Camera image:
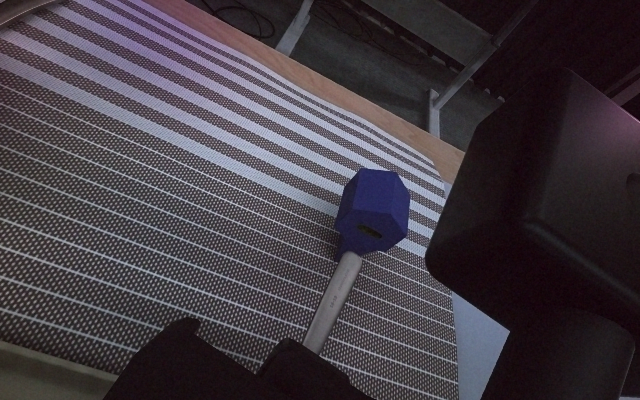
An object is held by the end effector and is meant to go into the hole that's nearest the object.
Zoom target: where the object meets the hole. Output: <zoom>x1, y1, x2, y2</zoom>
<zoom>260, 190, 420, 350</zoom>
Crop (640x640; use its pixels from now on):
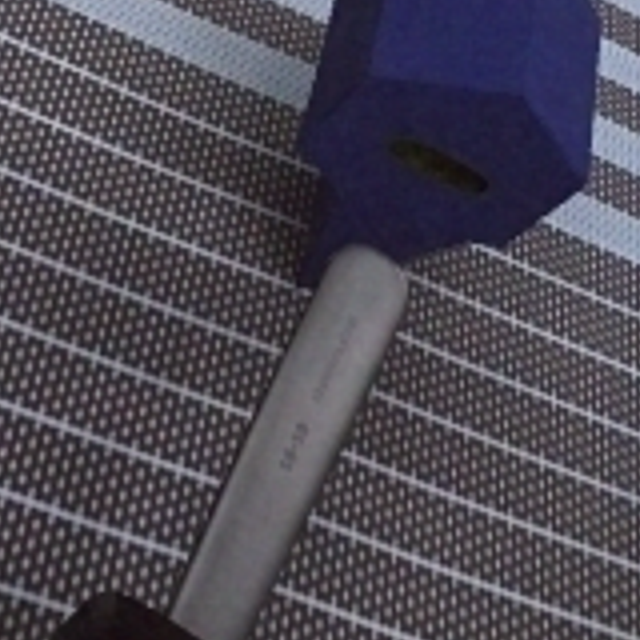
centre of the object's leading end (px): [382, 253]
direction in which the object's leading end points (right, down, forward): [0.42, -0.66, 0.62]
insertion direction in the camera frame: [0.22, -0.72, 0.65]
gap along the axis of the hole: 17.8 mm
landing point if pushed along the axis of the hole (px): [401, 156]
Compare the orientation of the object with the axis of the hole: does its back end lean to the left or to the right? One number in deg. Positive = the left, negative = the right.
12
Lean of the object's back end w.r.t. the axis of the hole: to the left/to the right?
left
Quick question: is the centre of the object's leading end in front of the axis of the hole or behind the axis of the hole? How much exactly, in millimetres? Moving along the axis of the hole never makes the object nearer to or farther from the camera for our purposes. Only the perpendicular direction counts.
0.5 mm in front
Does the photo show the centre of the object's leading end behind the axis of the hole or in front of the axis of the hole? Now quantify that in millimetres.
0.5 mm in front
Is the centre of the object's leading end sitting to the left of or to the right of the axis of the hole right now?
left
